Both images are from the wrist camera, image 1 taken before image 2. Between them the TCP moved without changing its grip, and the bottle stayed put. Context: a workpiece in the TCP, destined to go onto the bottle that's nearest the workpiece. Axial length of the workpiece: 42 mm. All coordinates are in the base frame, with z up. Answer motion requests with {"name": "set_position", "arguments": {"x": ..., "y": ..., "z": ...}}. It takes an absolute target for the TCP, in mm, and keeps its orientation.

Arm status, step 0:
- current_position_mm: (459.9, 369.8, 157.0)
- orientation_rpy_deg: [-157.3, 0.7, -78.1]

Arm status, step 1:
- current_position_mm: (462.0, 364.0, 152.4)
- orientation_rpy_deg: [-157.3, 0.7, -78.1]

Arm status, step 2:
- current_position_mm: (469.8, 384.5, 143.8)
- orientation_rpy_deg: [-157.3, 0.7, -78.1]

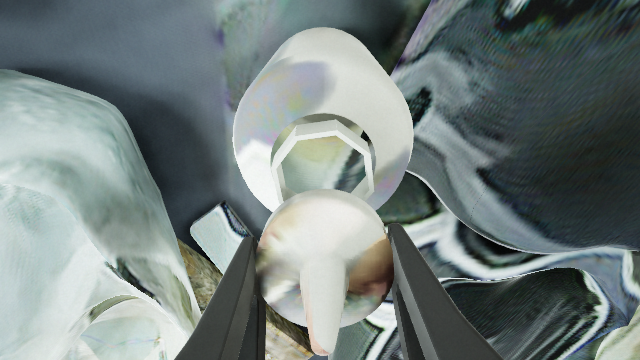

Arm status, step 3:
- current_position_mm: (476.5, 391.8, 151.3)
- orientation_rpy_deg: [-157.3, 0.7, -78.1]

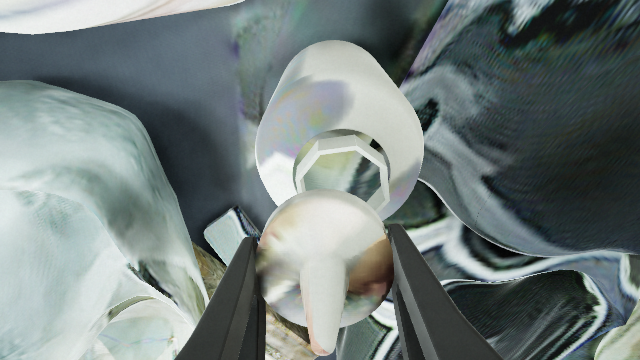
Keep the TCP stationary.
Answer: {"name": "set_position", "arguments": {"x": 476.5, "y": 391.8, "z": 151.3}}
